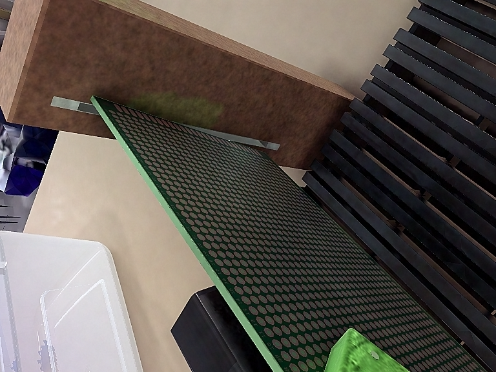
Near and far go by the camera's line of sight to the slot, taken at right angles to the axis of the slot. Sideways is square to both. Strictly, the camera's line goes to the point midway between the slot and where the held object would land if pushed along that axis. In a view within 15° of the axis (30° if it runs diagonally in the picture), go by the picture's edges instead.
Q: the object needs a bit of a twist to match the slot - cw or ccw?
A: ccw
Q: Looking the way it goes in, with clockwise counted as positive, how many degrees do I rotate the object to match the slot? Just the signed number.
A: -6
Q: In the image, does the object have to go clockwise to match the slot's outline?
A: No.
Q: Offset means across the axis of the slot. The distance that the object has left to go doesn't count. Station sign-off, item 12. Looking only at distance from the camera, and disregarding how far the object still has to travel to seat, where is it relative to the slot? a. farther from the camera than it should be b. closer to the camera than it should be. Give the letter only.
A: a
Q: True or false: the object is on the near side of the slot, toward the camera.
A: False
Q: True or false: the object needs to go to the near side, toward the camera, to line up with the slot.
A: True
